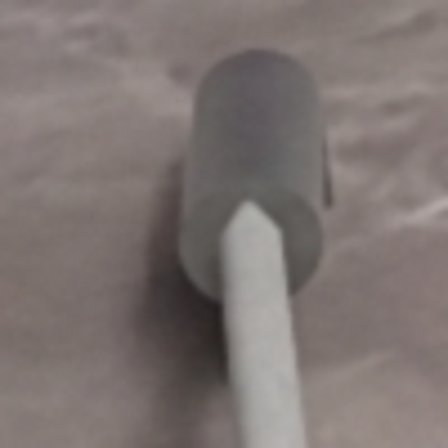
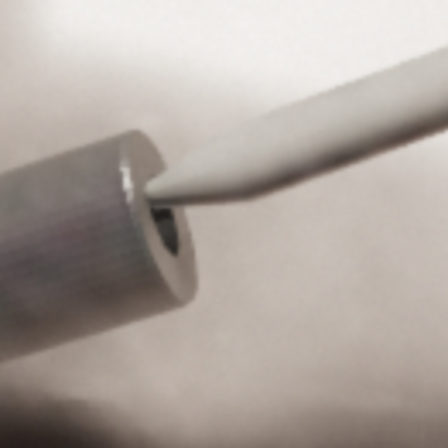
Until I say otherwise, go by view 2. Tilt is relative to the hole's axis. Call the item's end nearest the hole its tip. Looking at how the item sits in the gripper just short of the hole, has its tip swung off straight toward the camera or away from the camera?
Its tip has swung 3° toward the camera.

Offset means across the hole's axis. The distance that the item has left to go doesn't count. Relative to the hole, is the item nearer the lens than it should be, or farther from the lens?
Nearer

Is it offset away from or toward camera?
Toward

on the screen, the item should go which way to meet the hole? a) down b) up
a

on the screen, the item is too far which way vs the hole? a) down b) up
b

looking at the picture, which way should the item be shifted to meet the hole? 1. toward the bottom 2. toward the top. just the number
1

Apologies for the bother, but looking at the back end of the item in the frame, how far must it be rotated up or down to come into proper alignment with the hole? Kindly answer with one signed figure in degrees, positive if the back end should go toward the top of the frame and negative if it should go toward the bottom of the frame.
-2°

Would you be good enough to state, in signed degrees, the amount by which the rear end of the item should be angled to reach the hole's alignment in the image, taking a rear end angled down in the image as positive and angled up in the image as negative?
+2°
